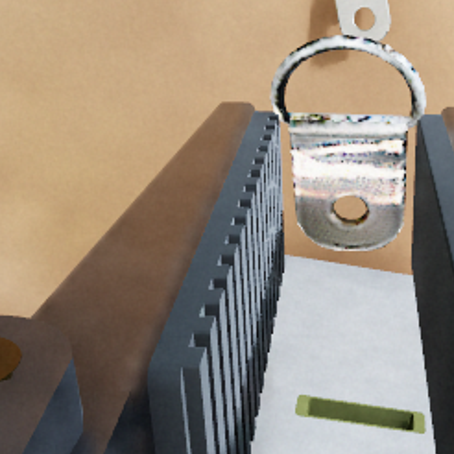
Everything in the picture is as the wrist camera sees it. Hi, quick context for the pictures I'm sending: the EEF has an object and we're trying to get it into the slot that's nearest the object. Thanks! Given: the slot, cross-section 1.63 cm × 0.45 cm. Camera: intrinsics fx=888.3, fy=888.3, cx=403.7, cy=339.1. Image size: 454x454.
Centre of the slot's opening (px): (361, 414)
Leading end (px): (350, 249)
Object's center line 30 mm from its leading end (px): (347, 40)
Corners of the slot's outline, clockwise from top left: (309, 397), (413, 413), (414, 430), (306, 415)
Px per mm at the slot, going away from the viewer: 3.9
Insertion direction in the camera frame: [-0.18, 0.84, 0.51]
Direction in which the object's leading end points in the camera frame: [-0.03, 0.71, 0.70]
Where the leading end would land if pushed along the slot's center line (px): (324, 407)
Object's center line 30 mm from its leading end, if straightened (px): (389, 24)
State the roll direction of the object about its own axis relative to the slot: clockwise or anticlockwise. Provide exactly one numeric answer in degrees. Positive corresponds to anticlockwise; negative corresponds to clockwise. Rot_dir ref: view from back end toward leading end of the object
0
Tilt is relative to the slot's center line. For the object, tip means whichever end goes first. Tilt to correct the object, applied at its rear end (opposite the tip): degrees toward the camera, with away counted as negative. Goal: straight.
-14°
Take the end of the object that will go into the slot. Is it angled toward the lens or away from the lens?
Away from the lens
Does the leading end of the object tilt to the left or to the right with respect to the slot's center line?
Right
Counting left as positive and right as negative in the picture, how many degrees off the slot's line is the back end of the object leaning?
8°
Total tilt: 16 deg
